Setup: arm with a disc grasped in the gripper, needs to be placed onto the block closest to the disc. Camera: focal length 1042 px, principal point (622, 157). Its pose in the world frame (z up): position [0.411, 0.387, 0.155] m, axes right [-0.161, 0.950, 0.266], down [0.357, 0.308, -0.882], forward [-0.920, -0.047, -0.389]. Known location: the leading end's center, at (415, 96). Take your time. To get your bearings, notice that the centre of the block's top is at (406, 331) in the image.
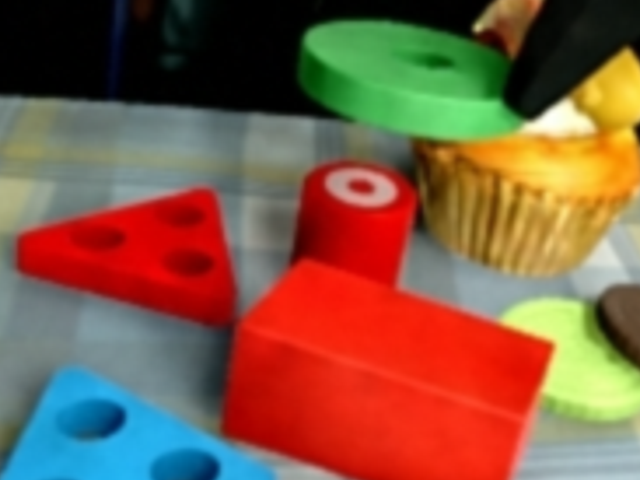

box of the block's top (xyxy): [233, 253, 559, 420]
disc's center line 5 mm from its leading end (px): (420, 71)
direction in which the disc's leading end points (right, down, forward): [-0.25, 0.91, 0.33]
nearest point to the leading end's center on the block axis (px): (453, 121)
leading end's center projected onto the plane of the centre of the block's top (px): (372, 301)

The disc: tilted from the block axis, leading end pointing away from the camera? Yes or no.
no

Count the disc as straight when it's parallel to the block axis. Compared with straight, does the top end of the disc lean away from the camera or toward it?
away

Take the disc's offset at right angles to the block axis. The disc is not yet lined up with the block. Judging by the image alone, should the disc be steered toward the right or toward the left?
Toward the right

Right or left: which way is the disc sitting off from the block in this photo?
left

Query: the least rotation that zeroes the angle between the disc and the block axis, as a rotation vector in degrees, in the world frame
[-2, 4, 0]

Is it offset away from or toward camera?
Away

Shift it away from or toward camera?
Toward

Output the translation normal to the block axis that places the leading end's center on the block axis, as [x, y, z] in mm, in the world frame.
[6.0, 9.7, 0.0]
